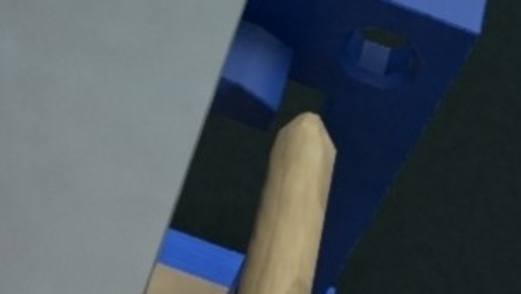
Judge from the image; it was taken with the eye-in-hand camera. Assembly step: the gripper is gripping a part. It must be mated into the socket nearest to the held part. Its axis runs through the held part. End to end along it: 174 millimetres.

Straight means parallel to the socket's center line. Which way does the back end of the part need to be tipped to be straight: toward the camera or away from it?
The back end needs to be tipped away from the camera.
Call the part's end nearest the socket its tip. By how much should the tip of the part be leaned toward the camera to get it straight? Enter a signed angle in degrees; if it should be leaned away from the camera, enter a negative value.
12.3°
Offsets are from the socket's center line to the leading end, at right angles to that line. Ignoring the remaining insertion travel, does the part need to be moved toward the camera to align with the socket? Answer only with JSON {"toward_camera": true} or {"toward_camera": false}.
{"toward_camera": true}
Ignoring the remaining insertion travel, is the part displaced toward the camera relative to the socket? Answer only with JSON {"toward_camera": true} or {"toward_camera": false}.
{"toward_camera": false}
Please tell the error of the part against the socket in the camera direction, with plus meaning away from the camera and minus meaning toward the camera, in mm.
+3 mm
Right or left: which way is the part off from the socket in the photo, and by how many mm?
Left, 7 mm
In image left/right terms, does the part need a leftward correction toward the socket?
No
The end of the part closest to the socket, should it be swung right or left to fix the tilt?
It should be swung right.
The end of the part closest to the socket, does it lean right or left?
It leans left.
